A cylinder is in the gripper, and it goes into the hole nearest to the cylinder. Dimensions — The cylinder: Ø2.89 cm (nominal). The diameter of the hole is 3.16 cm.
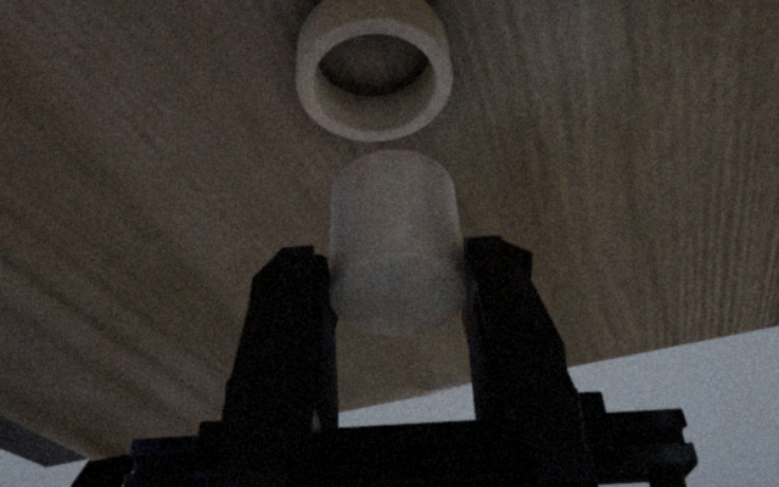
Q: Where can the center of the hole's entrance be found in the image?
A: [374, 86]

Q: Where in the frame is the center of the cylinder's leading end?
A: [392, 195]

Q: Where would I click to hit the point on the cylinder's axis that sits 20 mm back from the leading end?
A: [396, 261]

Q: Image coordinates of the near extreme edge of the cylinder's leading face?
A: [390, 148]

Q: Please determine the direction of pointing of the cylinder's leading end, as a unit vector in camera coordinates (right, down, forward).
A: [-0.04, -0.75, 0.66]

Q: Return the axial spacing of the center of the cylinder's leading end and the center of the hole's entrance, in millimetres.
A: 35.2

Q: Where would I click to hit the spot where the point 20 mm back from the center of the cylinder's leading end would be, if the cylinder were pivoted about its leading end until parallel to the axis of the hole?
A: [397, 264]

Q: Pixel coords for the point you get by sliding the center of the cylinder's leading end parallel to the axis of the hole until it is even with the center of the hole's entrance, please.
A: [386, 95]

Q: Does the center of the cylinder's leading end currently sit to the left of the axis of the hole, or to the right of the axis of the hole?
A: right

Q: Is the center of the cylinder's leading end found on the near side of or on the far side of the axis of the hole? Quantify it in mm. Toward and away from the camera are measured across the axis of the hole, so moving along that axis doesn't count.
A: 3.2 mm to the far side

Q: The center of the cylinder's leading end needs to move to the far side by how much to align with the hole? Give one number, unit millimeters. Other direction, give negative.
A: -3.2

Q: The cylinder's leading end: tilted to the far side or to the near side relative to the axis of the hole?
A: far side

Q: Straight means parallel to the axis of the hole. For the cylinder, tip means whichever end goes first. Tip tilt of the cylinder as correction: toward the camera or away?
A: As correction, the tip should be tilted 4° toward the camera.

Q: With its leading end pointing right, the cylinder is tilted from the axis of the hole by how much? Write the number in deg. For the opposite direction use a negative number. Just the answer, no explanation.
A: 0

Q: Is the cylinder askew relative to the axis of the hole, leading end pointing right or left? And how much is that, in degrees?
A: 0°
